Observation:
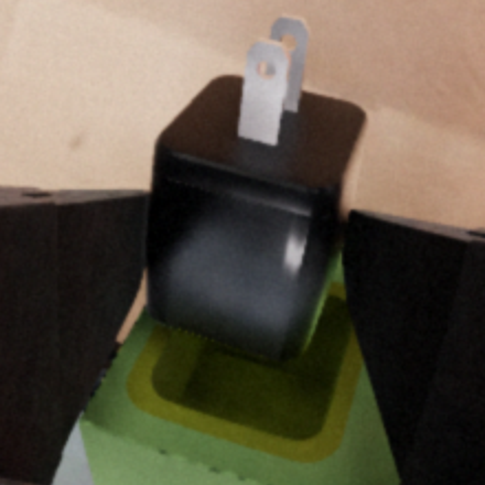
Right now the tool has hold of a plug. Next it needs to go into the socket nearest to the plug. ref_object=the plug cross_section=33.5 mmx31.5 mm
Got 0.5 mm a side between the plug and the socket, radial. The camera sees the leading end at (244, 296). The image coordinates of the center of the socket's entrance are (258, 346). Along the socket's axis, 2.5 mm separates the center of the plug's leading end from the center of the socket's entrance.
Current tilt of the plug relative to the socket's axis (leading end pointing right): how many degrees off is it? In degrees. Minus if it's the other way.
-1

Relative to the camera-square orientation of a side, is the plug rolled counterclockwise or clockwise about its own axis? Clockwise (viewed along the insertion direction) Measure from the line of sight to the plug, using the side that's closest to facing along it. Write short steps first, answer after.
Across its leading end, its midline runs from (175, 274) to (316, 317)
Square to the camera, that would run from (170, 284) to (318, 305)
So it's rolled about 13° clockwise
Final answer: clockwise

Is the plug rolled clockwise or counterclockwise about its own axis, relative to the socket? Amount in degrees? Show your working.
Across its leading end, its midline runs from (175, 274) to (316, 317)
Matched to the socket, that would run from (174, 275) to (316, 315)
So it's rolled about 1° clockwise
Final answer: clockwise, 1 degree

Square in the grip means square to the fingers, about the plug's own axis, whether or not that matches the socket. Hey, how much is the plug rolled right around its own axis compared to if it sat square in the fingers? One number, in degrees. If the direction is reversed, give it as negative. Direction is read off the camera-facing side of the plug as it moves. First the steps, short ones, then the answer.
Across its leading end, its midline runs from (175, 274) to (316, 317)
Square in the fingers, that would run from (169, 287) to (318, 302)
So it's rolled about 16° left
Final answer: -16

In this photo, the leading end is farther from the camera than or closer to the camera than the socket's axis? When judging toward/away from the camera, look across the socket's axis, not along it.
farther

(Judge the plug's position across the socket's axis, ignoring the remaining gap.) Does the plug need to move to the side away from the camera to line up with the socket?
No

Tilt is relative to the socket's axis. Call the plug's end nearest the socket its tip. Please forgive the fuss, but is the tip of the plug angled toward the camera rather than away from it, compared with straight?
Yes

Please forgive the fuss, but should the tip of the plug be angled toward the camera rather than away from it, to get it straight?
No
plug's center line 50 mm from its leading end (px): (277, 62)
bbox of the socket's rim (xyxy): [141, 260, 360, 447]
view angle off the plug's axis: 47 degrees
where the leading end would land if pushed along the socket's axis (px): (243, 303)
